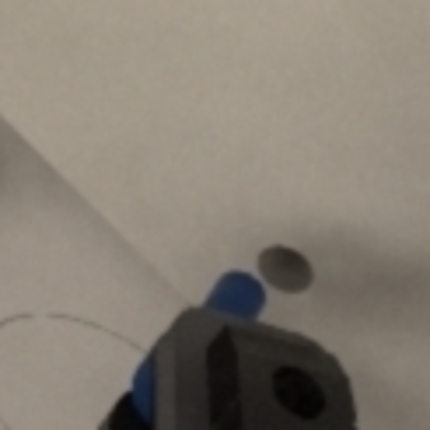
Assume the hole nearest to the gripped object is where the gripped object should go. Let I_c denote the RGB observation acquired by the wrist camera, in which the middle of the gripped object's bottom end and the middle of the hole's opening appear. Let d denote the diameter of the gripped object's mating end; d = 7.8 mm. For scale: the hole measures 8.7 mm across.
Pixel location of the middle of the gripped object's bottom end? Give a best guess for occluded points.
[241, 292]
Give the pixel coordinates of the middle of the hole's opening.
[284, 270]
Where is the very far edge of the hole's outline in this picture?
[273, 288]
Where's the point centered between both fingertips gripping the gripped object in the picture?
[213, 429]
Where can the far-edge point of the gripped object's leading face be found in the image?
[230, 310]
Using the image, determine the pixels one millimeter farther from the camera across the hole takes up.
4.7
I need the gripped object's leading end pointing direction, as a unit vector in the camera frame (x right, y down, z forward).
[0.33, -0.45, 0.83]
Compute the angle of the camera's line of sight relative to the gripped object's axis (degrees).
36 degrees
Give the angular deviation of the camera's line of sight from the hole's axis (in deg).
44 degrees
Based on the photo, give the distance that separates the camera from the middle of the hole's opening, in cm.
14.5 cm
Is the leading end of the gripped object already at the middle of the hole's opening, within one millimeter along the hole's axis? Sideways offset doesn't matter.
no
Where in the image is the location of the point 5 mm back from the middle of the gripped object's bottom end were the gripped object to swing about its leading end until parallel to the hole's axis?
[228, 314]
